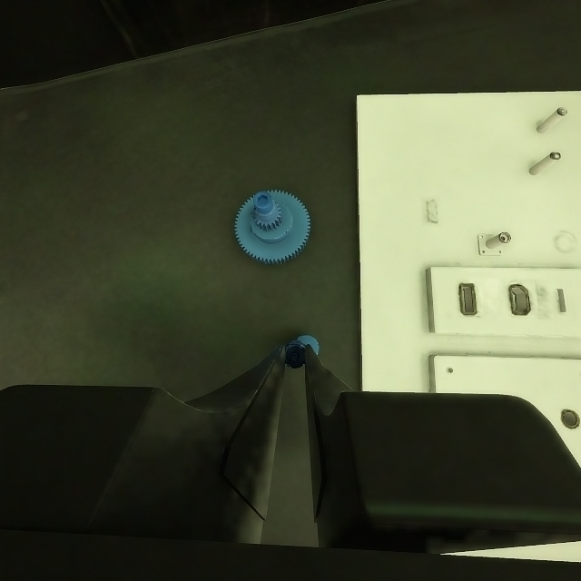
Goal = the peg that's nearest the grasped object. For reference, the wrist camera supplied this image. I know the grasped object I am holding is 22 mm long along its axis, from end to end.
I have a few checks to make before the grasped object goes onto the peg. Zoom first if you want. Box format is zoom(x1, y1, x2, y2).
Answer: zoom(230, 310, 330, 410)
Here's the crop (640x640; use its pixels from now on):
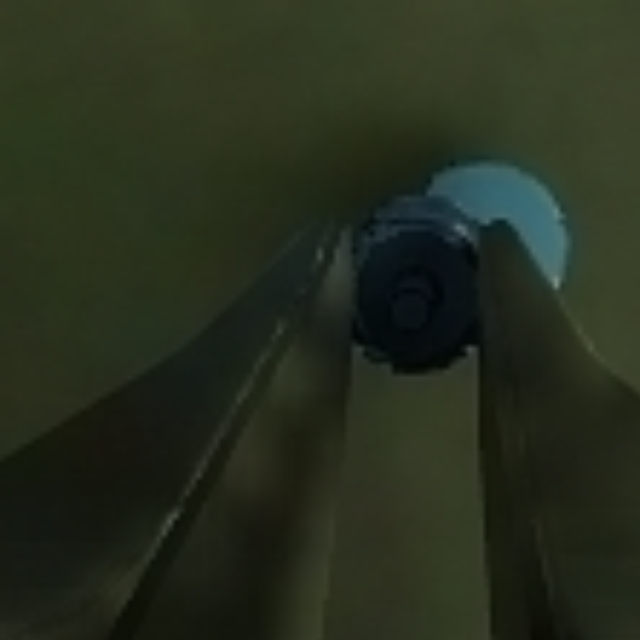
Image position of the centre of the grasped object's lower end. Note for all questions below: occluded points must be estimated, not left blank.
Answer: (421, 270)
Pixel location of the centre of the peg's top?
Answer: (483, 246)
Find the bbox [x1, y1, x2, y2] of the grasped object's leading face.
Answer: [345, 193, 497, 348]
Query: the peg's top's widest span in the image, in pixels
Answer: 173 px
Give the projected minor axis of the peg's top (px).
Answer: 167 px
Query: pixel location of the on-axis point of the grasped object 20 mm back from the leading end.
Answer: (411, 306)
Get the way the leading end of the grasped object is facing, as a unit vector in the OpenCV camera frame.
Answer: [0.06, 0.09, 0.99]
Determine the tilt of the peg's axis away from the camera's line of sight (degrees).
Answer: 3.1°
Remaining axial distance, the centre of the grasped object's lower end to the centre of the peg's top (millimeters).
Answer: Unclear when looking along the axis: about 0 to 15 mm. A look from the side would settle it.
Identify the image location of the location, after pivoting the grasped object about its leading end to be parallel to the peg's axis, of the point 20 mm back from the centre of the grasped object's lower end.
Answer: (415, 287)
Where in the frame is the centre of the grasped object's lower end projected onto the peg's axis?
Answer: (483, 246)
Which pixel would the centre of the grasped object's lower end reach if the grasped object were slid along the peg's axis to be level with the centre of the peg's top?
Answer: (421, 269)
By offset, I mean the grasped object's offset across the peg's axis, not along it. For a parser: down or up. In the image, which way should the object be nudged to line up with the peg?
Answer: up
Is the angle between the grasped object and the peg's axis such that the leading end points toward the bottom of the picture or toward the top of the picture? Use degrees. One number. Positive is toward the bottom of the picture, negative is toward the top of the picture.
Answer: -4.4
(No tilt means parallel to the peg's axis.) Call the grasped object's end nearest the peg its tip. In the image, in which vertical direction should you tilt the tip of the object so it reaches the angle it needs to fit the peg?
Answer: Down
